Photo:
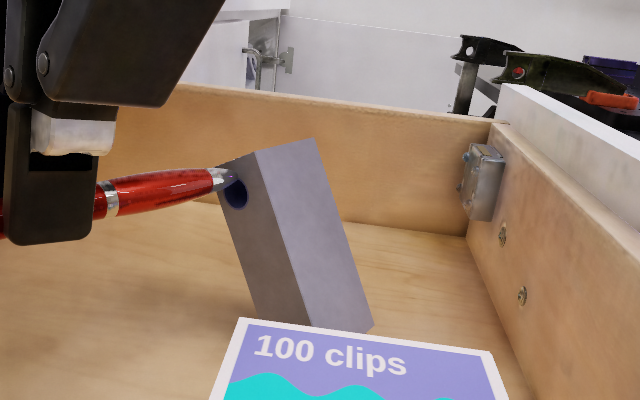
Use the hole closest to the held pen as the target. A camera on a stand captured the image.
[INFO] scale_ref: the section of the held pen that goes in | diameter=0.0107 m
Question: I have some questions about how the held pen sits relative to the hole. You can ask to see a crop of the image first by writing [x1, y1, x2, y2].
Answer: [170, 120, 280, 230]
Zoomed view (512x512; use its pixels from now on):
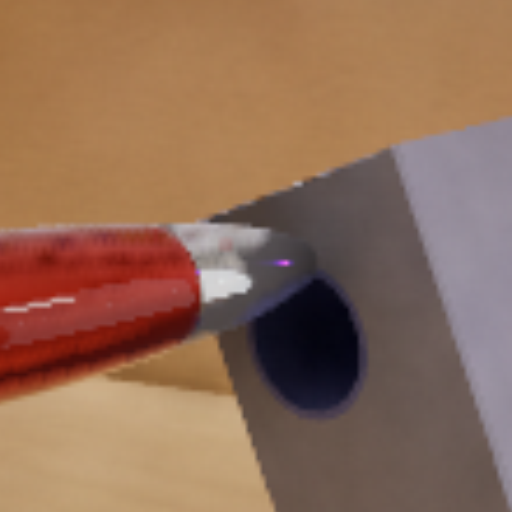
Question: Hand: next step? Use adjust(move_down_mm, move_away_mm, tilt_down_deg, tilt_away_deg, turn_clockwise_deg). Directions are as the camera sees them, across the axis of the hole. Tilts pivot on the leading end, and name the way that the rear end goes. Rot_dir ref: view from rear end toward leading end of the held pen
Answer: adjust(6.5, 3.3, 4, -4, 0)
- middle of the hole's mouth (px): (305, 341)
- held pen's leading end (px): (305, 260)
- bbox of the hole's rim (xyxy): [253, 270, 360, 411]
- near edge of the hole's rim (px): (356, 327)
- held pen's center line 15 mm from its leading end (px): (163, 287)
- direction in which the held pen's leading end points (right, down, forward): [0.63, -0.17, 0.76]
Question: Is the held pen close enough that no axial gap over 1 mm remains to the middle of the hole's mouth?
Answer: yes
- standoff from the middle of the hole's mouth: 0.5 mm
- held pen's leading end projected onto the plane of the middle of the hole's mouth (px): (309, 259)
